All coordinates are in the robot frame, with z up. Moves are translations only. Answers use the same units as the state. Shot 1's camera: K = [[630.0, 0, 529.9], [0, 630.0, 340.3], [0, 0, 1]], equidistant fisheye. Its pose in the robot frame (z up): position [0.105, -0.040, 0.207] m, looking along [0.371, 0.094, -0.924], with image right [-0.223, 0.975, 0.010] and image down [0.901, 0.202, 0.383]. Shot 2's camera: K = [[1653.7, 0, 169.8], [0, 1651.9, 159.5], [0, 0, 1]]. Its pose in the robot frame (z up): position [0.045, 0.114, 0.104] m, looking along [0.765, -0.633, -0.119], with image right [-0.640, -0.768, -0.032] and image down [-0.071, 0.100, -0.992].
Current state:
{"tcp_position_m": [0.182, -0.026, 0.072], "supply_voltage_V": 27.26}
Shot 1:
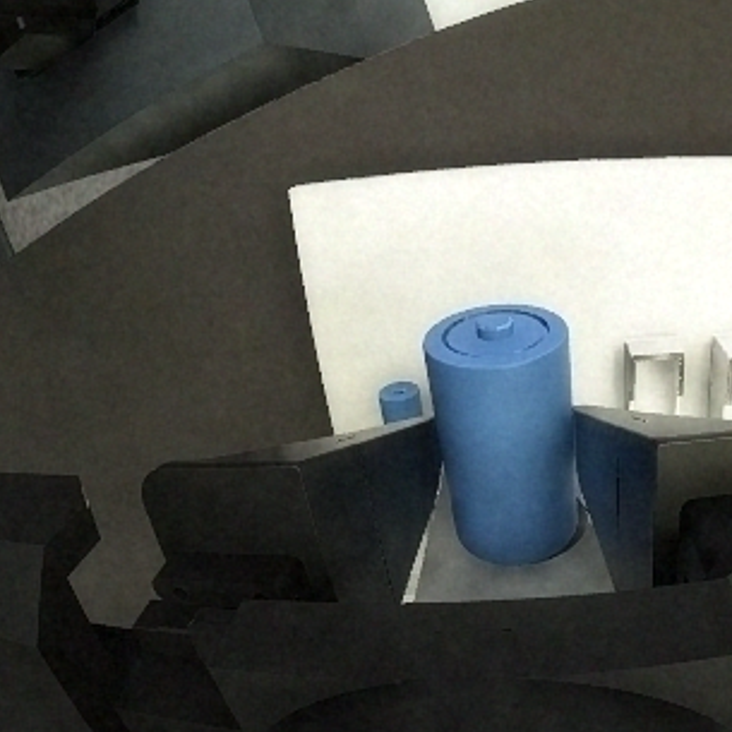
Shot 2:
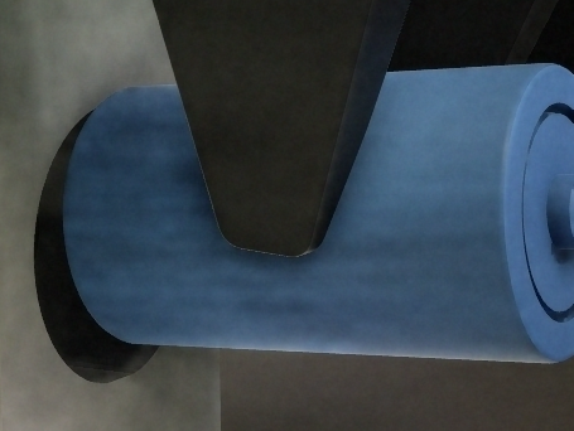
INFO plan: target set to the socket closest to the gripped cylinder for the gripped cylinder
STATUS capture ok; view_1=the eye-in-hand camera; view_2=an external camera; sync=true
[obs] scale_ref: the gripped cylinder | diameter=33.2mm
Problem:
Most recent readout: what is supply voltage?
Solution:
27.26 V
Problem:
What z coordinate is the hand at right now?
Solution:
0.072
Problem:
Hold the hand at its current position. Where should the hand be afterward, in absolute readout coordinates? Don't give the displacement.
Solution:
[0.182, -0.026, 0.072]
